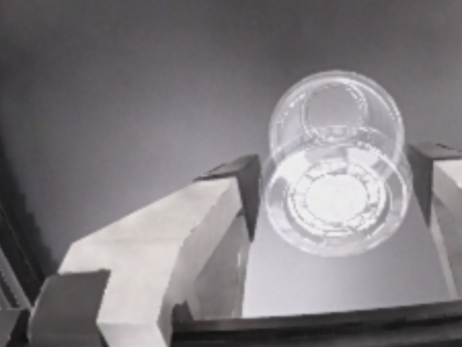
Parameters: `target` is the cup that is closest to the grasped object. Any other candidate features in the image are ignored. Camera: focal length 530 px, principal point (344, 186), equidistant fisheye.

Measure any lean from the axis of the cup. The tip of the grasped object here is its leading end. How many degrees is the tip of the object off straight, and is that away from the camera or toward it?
14°, toward the camera
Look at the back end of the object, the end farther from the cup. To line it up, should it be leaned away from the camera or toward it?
Toward it
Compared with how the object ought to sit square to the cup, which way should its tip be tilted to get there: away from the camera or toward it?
Away from the camera
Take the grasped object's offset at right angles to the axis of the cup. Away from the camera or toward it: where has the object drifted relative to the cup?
Away from it
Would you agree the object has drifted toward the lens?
No
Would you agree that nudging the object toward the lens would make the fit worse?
No
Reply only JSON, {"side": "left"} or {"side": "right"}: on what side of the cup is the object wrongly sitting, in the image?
{"side": "left"}
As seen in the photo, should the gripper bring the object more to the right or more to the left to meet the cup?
It should bring it more to the right.
